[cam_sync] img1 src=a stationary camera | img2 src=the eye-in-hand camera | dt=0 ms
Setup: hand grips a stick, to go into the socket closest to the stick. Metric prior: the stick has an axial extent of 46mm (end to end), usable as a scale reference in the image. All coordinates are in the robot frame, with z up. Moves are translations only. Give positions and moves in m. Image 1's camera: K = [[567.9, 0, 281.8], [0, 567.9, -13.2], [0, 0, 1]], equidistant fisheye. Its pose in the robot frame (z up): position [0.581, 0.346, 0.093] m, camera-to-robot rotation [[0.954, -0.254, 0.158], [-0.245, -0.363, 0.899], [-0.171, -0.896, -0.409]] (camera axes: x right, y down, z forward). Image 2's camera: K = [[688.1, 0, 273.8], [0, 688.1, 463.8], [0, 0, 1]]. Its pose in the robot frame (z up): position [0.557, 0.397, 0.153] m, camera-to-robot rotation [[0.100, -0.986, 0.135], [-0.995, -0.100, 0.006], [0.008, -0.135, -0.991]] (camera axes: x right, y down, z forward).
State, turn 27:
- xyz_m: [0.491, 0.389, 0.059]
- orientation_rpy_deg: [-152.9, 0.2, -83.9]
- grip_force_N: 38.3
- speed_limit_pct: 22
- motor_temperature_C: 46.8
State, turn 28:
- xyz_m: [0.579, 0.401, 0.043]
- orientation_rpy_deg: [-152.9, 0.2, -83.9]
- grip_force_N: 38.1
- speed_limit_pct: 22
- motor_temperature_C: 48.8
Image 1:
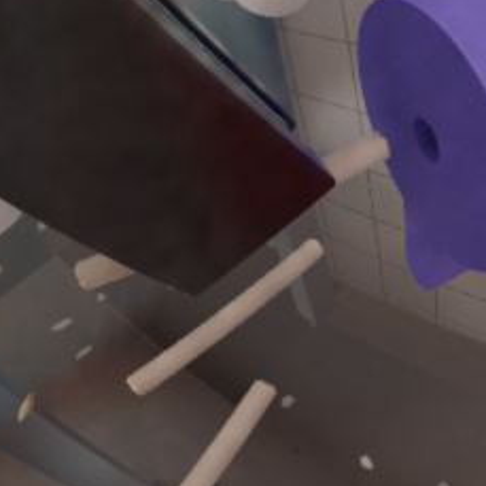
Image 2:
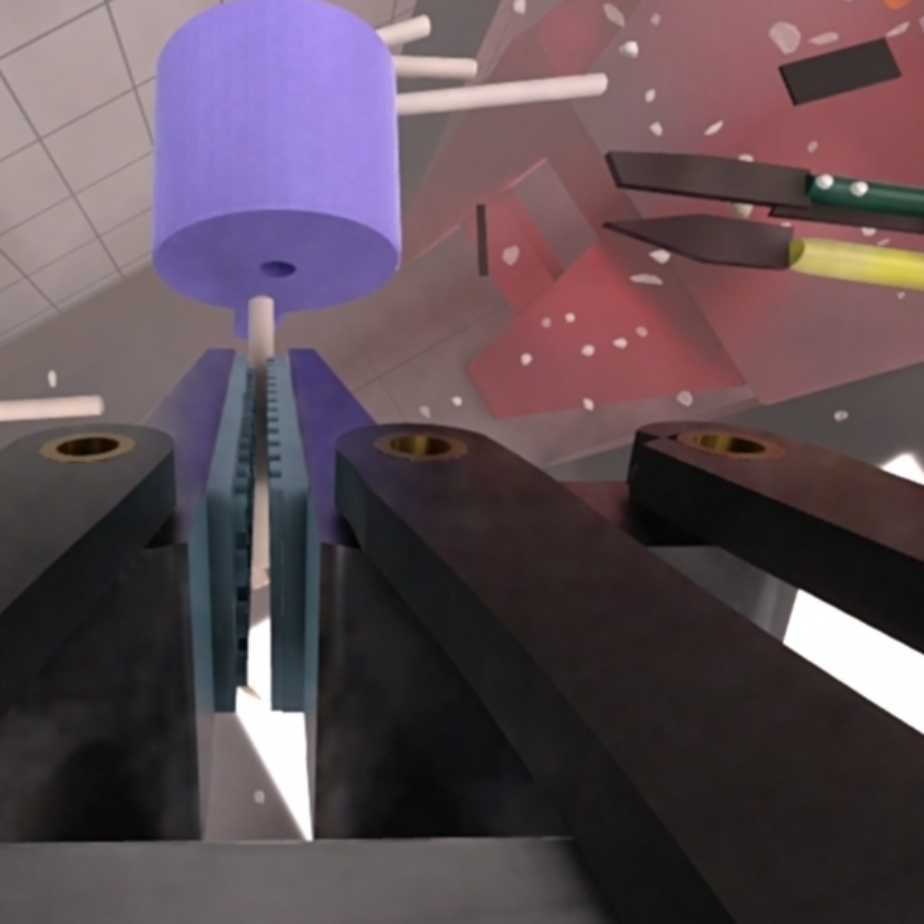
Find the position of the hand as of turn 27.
[0.491, 0.389, 0.059]

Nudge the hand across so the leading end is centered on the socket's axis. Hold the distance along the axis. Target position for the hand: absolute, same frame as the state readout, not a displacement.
[0.579, 0.398, 0.043]

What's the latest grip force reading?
38.1 N
